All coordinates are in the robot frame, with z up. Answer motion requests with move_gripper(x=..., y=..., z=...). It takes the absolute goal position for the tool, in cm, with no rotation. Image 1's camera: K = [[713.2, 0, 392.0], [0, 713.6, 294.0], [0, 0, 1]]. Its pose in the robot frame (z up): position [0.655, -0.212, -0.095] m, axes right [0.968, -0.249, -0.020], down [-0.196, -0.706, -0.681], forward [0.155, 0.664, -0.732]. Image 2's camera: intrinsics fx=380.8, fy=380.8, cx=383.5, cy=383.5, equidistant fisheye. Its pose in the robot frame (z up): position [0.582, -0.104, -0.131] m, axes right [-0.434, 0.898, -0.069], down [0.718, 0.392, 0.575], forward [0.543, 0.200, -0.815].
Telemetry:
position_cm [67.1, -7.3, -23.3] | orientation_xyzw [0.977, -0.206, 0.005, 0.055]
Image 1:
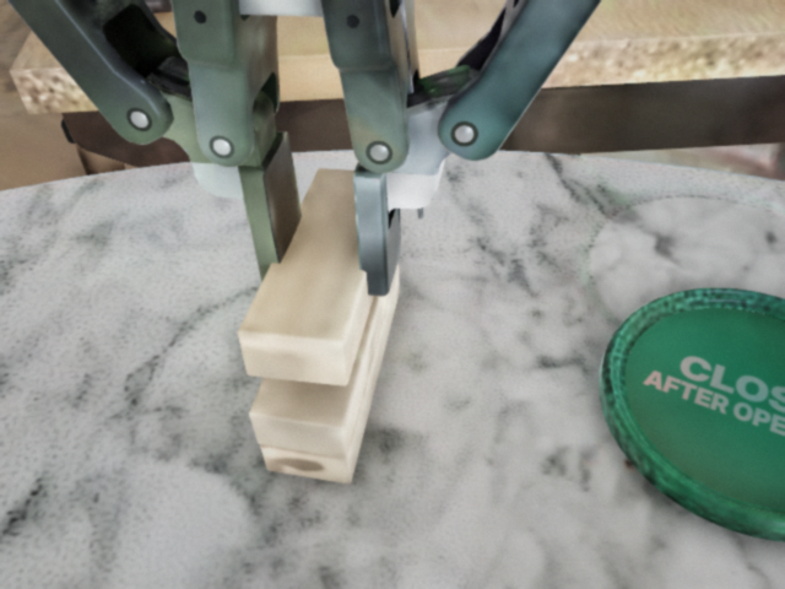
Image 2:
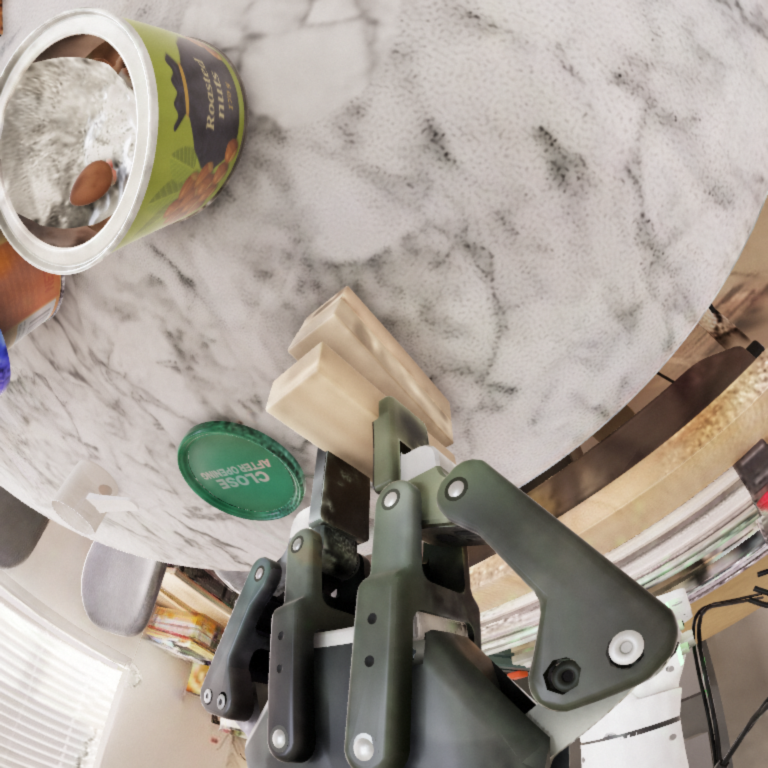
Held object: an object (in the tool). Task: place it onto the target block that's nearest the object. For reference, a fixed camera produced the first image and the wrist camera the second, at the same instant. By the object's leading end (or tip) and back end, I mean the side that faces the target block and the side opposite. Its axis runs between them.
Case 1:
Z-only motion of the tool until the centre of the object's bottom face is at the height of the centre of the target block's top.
move_gripper(x=67.1, y=-7.3, z=-24.4)
